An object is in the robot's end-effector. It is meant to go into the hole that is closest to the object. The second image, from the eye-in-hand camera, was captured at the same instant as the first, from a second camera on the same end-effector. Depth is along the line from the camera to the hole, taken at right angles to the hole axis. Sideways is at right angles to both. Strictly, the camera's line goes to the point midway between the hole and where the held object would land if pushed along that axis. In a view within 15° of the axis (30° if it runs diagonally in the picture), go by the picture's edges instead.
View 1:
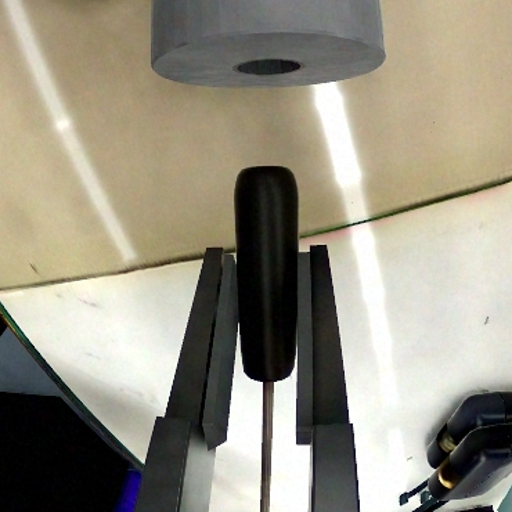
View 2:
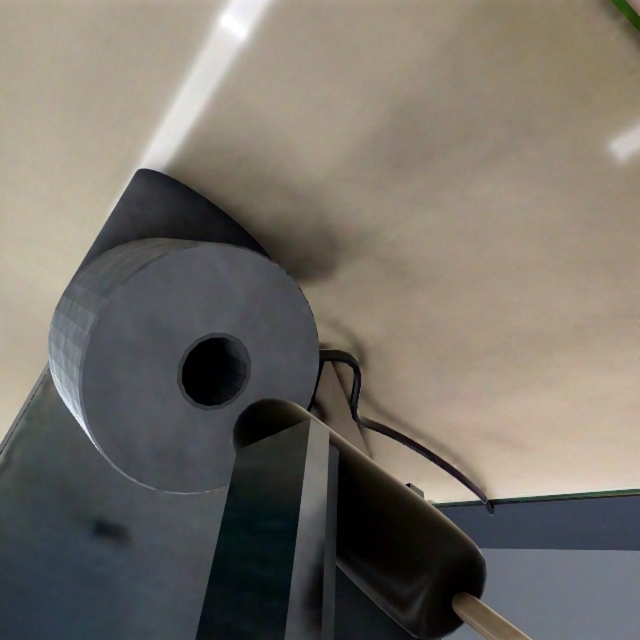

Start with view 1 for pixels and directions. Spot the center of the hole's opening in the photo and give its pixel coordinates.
(268, 67)
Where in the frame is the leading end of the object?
(265, 167)
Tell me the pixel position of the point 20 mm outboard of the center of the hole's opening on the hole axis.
(271, 144)
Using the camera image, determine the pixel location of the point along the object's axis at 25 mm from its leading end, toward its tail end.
(267, 269)
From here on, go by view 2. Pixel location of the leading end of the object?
(260, 427)
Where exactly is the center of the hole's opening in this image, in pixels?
(215, 371)
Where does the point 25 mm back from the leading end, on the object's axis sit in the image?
(327, 486)
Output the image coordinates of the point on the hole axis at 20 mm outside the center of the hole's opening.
(255, 393)
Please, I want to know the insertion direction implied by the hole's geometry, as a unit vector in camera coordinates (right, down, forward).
[-0.57, -0.15, 0.81]
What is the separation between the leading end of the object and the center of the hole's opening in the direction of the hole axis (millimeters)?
25.7
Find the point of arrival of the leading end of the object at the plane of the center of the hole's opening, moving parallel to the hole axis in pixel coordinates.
(207, 393)
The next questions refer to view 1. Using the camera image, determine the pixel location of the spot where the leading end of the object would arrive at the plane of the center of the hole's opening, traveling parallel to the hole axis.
(261, 63)
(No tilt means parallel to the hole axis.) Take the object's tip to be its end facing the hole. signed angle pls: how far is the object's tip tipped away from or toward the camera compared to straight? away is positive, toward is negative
+4.7°
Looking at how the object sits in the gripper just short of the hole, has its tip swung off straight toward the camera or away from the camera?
Its tip has swung 4.7° away from the camera.
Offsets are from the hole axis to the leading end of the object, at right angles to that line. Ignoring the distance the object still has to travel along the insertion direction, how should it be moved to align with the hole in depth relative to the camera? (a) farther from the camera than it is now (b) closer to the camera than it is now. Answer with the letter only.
a
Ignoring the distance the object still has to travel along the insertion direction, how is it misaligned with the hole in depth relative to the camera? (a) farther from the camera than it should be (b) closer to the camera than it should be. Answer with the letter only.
b
